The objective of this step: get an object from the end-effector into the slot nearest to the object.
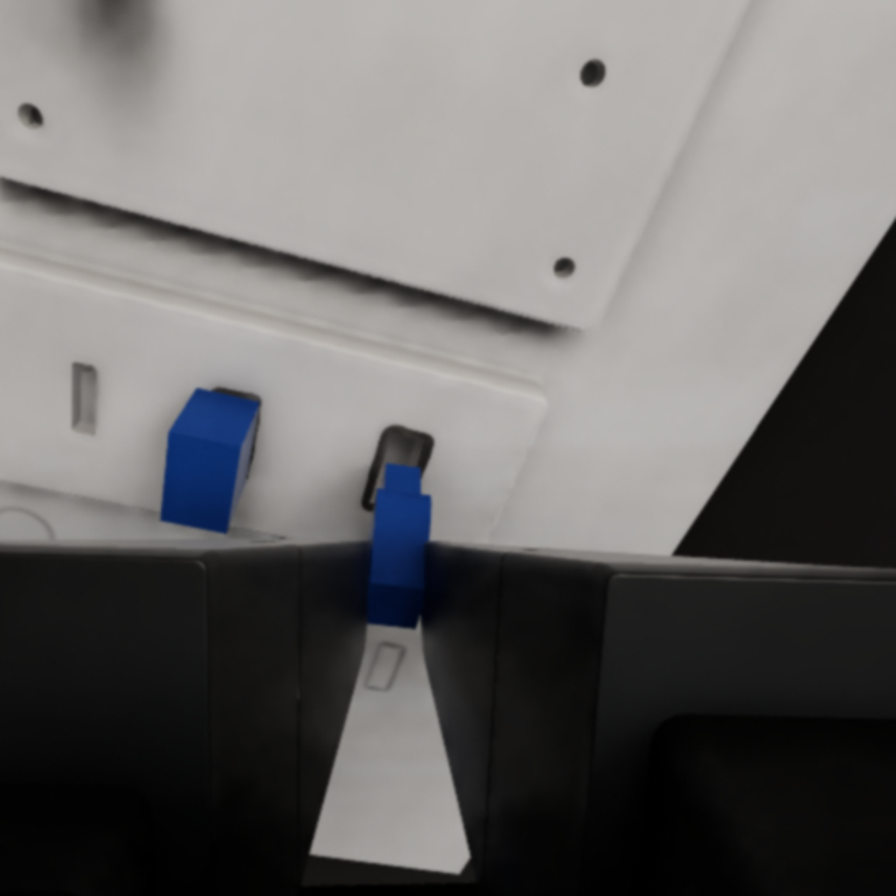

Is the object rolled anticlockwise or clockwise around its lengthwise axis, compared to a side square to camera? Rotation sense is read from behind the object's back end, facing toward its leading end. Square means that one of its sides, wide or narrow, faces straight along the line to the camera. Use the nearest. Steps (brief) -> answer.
Across its leading end, its midline runs from (378, 499) to (412, 503)
Square to the camera, that would run from (378, 501) to (412, 502)
So it's rolled about 8° clockwise
So: Clockwise
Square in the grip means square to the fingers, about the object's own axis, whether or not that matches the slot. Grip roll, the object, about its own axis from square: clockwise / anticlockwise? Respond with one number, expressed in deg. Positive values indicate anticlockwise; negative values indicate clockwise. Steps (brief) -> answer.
Across its leading end, its midline runs from (378, 499) to (412, 503)
Square in the fingers, that would run from (378, 501) to (412, 502)
So it's rolled about 8° clockwise
So: -8
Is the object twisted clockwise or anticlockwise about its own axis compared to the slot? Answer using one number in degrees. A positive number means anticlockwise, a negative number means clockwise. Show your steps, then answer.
Across its leading end, its midline runs from (378, 499) to (412, 503)
Matched to the slot, that would run from (379, 498) to (411, 505)
So it's rolled about 6° anticlockwise
So: 6
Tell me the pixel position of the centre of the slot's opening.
(396, 473)
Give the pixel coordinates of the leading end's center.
(395, 501)
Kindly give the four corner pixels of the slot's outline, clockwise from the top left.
(391, 432), (426, 440), (401, 511), (368, 504)
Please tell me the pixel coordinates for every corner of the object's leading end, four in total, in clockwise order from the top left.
(385, 462), (420, 467), (404, 537), (372, 533)
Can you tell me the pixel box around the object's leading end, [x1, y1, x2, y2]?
[372, 462, 420, 537]
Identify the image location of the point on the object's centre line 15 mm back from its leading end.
(394, 555)
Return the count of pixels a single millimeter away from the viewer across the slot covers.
3.8
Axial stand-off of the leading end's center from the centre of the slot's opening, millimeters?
8.7 mm
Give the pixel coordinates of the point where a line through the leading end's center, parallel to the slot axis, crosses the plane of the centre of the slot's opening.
(395, 475)
